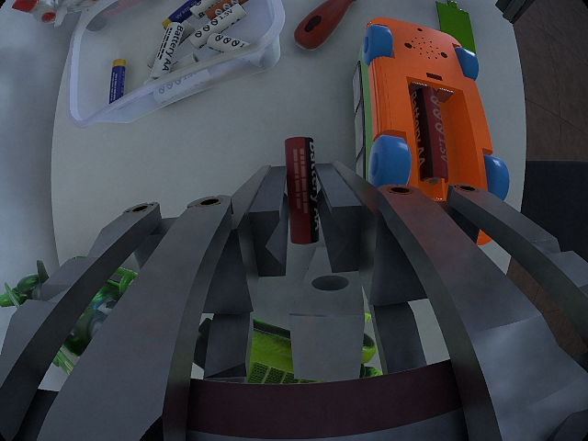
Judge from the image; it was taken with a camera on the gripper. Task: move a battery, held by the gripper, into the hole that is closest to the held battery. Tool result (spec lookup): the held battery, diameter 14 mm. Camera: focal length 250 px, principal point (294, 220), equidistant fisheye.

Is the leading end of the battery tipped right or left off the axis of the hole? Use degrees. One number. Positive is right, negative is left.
0
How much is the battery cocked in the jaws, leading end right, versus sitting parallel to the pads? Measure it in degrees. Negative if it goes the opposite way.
0
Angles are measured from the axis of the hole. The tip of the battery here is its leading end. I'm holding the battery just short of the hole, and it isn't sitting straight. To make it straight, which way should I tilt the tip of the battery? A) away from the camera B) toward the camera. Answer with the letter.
A
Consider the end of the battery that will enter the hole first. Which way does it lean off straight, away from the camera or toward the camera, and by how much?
Toward the camera, 4°
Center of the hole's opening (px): (330, 282)
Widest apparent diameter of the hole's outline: 37 px
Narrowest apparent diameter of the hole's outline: 16 px
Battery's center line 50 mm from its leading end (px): (298, 139)
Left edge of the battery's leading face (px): (291, 244)
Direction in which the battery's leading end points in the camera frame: [0.06, 0.99, 0.10]
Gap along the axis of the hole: 21 mm
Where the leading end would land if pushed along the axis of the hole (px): (307, 283)
